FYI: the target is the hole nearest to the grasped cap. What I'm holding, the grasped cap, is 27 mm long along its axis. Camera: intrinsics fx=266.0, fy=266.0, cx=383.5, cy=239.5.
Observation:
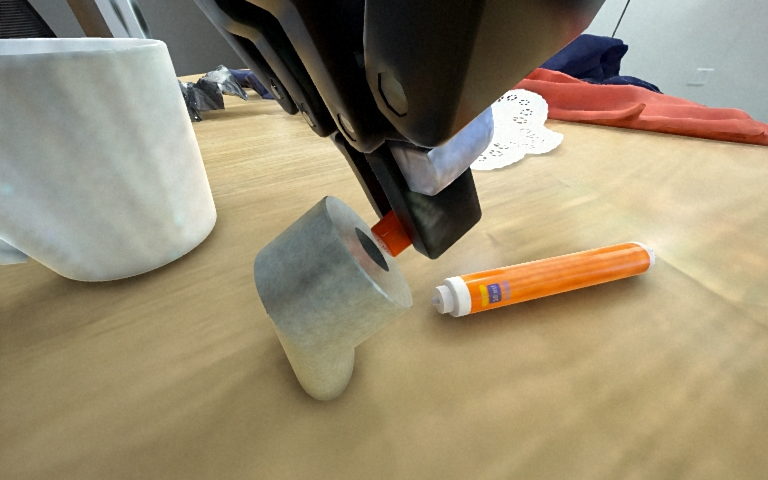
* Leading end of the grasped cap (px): (381, 243)
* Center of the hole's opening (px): (372, 249)
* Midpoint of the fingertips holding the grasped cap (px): (430, 223)
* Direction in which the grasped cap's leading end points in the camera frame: [-0.76, 0.63, -0.17]
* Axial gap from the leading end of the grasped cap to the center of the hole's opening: 3.2 mm
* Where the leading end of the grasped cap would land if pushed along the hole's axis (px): (373, 250)
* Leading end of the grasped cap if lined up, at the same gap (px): (380, 243)
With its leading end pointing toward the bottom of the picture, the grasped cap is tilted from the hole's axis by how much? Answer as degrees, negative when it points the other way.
2
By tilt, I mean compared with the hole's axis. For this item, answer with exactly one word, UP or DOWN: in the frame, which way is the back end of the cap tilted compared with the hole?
UP
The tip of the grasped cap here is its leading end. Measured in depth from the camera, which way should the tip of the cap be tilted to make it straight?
Away from the camera
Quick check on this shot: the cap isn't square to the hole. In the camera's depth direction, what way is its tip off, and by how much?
Toward the camera, 19°
